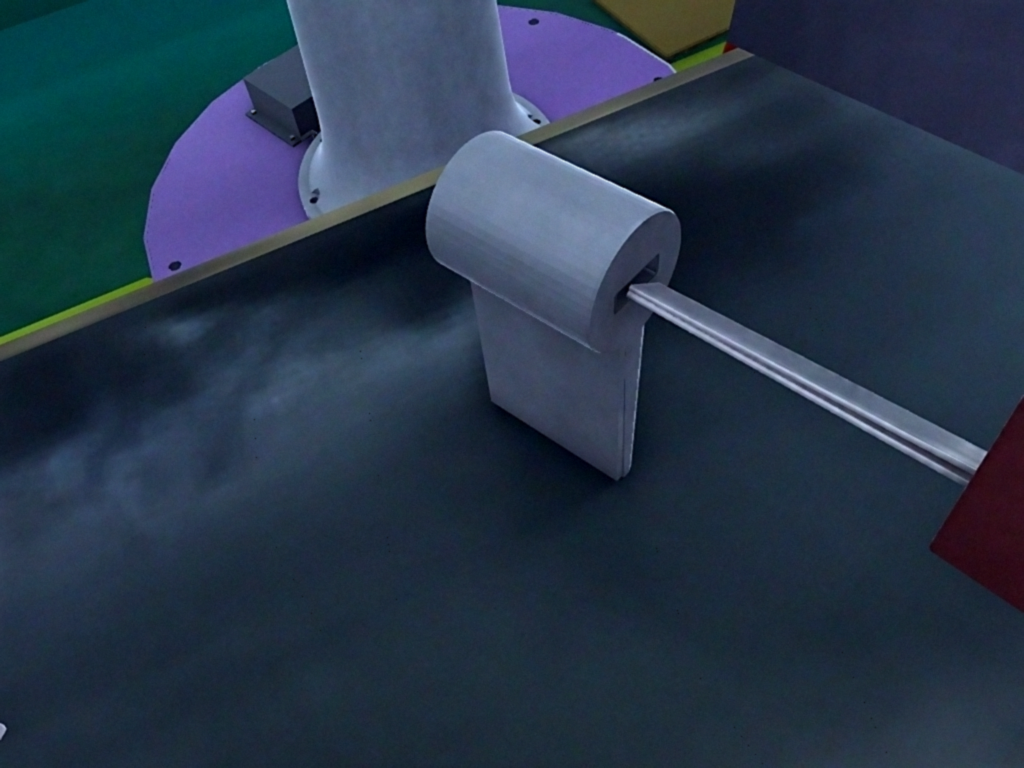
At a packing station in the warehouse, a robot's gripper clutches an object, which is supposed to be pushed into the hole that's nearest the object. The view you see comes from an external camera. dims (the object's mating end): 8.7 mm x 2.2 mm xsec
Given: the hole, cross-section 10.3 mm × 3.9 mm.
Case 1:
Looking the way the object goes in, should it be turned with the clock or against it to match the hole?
Against it
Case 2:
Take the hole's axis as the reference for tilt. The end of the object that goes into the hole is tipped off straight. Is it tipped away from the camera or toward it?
away
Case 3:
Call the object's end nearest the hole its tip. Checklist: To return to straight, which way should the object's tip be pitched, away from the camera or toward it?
The tip should be pitched 4.9° toward the camera.
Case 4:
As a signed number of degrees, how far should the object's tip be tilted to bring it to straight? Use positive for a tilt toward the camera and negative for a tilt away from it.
+4.9°
